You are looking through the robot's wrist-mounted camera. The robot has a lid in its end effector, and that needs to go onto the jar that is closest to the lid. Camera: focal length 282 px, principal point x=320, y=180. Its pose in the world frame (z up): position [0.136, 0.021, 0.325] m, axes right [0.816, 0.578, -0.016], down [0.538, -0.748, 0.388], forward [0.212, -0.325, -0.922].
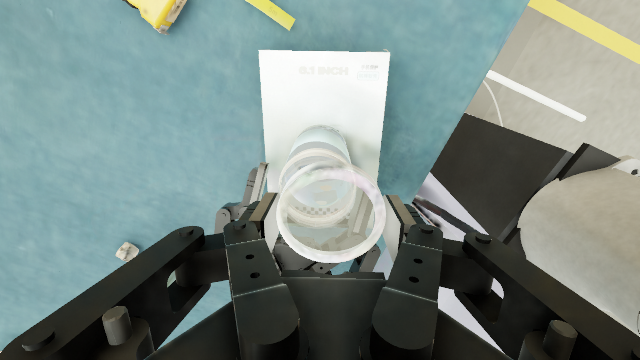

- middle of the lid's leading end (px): x=330, y=209
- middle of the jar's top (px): x=316, y=194
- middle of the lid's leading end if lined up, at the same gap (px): x=315, y=222
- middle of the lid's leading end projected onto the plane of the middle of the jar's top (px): x=329, y=182
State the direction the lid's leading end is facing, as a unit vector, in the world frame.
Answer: [0.01, 0.00, -1.00]
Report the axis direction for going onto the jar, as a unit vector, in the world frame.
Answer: [0.00, 0.00, -1.00]
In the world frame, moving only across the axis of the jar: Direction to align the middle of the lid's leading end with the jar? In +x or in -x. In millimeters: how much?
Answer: -x, 2.1 mm
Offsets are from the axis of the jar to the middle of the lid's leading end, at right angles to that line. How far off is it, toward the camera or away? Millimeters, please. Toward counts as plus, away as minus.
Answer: +8.6 mm
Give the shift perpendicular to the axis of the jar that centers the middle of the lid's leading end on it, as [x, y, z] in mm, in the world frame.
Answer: [-2.1, -11.9, 0.0]
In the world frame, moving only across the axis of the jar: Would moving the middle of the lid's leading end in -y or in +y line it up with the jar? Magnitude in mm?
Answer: -y, 11.9 mm
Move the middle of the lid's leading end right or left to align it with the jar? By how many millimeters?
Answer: left, 8.5 mm
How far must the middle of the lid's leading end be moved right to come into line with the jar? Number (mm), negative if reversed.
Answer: -8.5
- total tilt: 0°
